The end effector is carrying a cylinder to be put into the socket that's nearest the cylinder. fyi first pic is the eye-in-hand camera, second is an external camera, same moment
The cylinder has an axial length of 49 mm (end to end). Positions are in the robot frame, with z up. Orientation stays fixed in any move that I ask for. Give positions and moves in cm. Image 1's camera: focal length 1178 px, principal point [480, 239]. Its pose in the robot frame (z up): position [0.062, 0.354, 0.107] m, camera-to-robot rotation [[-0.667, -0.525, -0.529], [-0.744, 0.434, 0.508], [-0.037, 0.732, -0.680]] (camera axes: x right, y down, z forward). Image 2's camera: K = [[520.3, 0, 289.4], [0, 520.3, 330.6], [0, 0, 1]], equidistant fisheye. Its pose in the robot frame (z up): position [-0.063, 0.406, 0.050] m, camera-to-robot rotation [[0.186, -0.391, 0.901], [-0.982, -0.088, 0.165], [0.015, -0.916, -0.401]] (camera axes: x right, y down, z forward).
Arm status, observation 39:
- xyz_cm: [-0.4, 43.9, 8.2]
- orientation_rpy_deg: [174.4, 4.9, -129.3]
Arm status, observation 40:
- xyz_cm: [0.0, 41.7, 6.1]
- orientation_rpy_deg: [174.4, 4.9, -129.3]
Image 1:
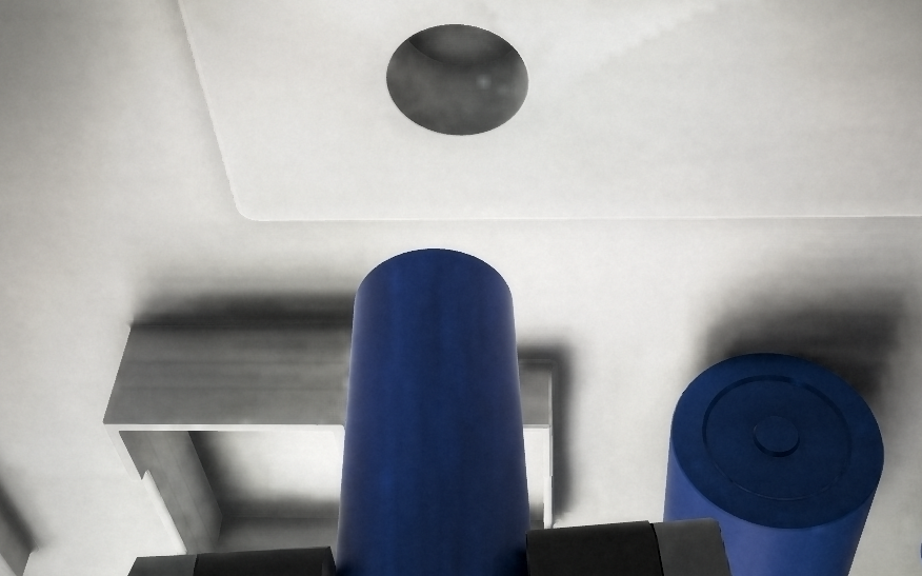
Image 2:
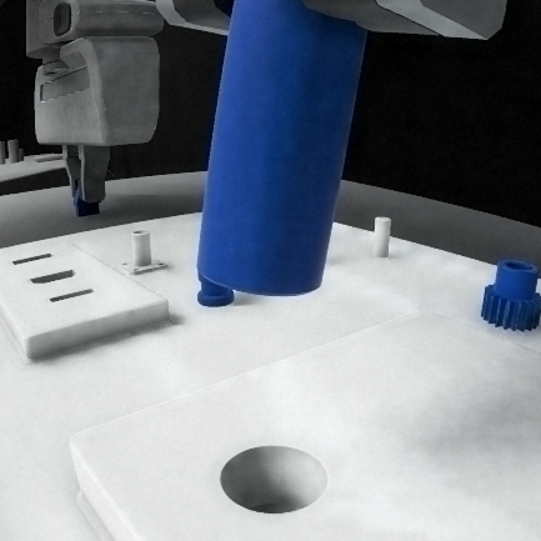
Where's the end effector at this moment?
[0.0, 41.7, 6.1]
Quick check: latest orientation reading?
[174.4, 4.9, -129.3]
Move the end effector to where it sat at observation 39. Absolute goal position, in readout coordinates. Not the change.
[-0.4, 43.9, 8.2]
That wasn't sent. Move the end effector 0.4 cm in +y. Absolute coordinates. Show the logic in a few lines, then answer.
Now at [0.0, 41.7, 6.1]
Move by [0.0, 0.4, 0.0]
x: 0.0 + 0.0 = 0.0
y: 41.7 + 0.4 = 42.1
z: 6.1 + 0.0 = 6.1
Answer: [0.0, 42.1, 6.1]
